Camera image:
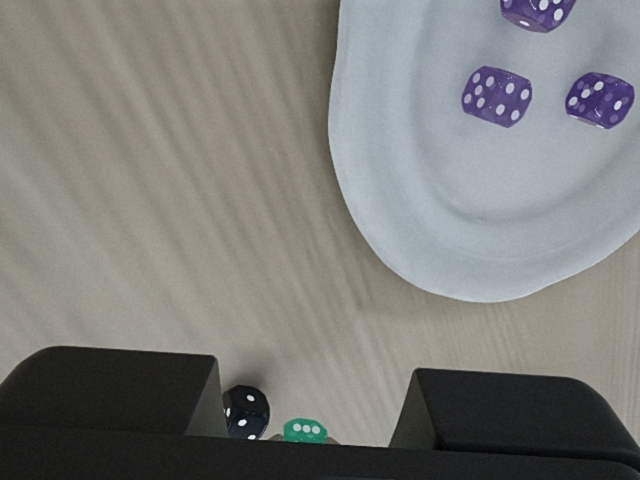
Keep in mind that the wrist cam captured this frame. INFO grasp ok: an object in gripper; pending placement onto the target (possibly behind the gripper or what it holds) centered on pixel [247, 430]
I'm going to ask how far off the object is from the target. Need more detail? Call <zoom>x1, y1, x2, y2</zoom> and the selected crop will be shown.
<zoom>180, 260, 400, 480</zoom>
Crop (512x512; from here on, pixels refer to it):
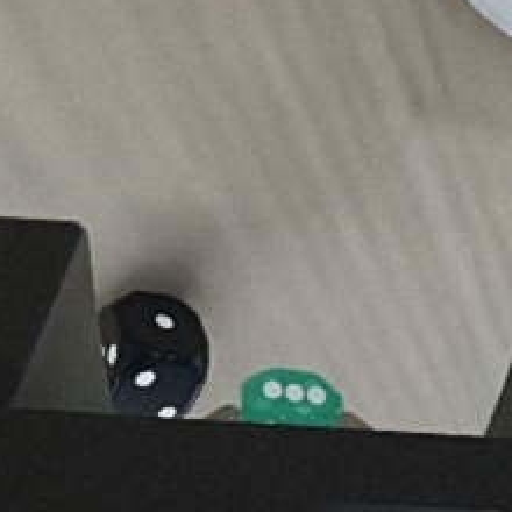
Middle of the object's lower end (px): (287, 394)
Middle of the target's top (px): (156, 396)
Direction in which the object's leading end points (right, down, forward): [0.03, -0.59, 0.81]
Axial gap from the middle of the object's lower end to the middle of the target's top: 4 mm
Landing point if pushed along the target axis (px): (277, 370)
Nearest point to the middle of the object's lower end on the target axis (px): (163, 421)
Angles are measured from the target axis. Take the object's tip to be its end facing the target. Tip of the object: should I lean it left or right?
Left.
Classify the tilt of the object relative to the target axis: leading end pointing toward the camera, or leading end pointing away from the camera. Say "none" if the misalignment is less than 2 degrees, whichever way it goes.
Toward
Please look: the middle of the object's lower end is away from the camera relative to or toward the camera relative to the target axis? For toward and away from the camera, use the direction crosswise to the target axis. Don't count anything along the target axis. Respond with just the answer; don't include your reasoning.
Away
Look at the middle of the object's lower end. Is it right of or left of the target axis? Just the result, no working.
Right
